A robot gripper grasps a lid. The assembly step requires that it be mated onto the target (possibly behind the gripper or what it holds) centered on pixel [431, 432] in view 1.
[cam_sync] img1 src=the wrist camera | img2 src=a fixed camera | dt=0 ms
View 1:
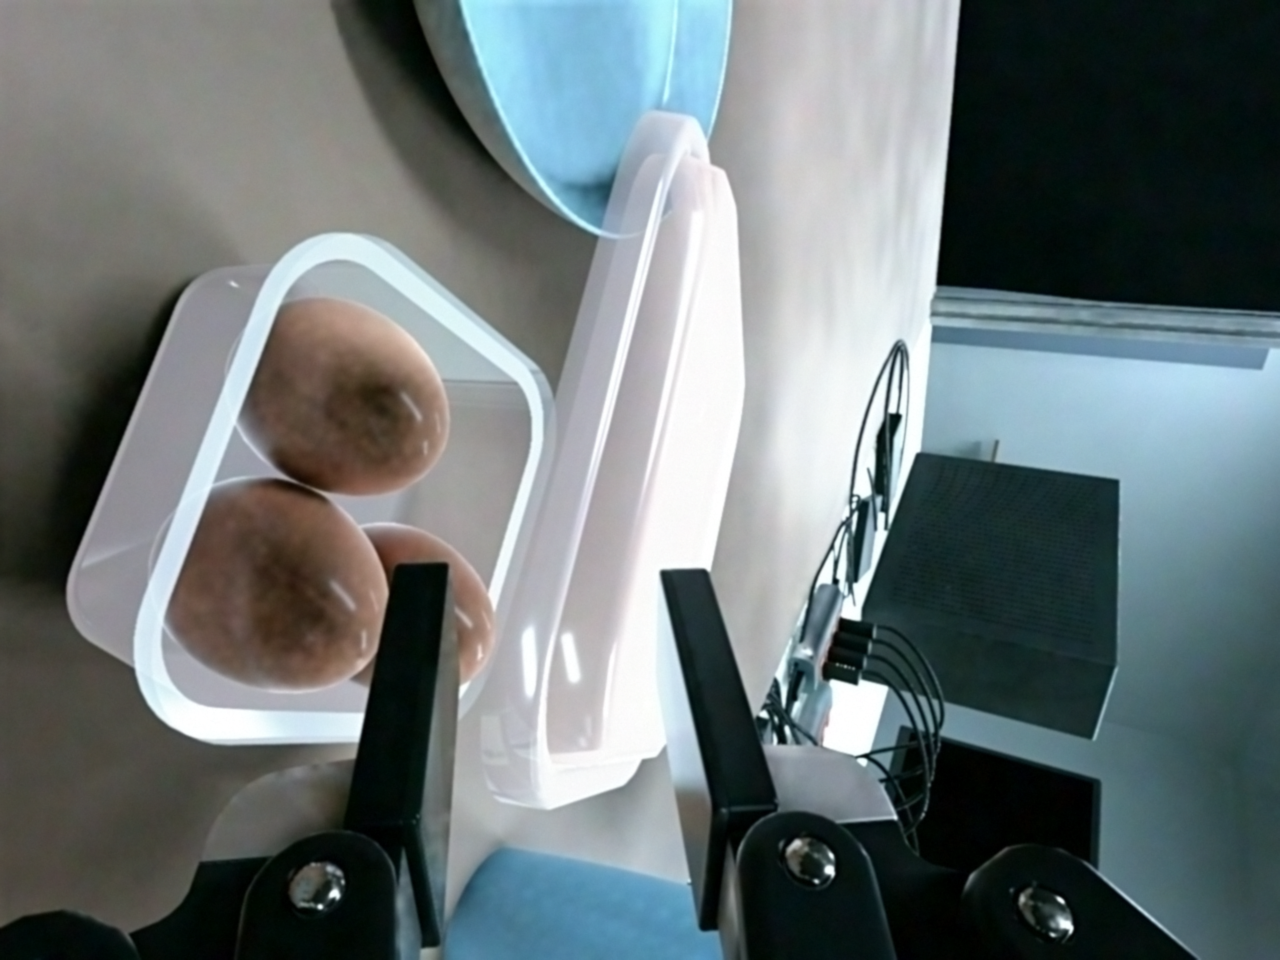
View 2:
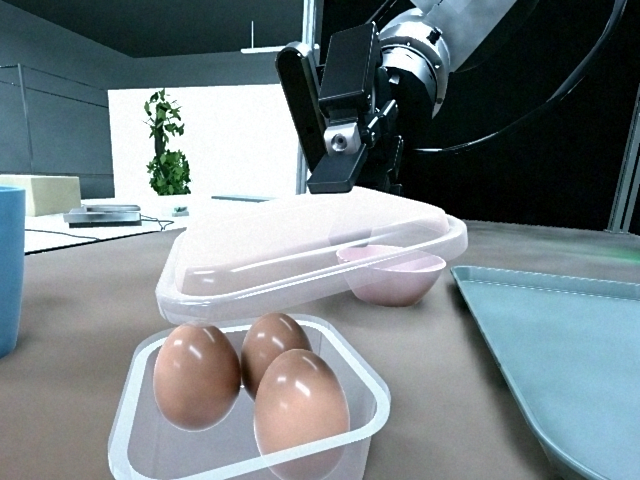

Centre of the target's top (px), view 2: [298, 354]
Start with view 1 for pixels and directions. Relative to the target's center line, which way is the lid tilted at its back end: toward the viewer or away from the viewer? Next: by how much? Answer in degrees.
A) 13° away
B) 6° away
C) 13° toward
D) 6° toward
A
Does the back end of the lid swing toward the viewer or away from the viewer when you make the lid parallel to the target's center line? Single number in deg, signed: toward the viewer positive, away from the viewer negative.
13
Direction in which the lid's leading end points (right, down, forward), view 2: [0.14, 0.94, 0.31]
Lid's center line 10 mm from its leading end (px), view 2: [298, 218]
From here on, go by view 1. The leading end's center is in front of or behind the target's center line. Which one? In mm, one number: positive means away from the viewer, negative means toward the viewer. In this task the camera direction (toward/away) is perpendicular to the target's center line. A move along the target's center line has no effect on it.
-2.6
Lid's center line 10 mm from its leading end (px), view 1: [685, 504]
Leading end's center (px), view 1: [630, 494]
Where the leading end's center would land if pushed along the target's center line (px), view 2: [298, 348]
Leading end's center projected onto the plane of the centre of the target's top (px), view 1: [418, 455]
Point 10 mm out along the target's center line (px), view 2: [299, 333]
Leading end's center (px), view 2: [302, 241]
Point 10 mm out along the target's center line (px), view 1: [470, 439]
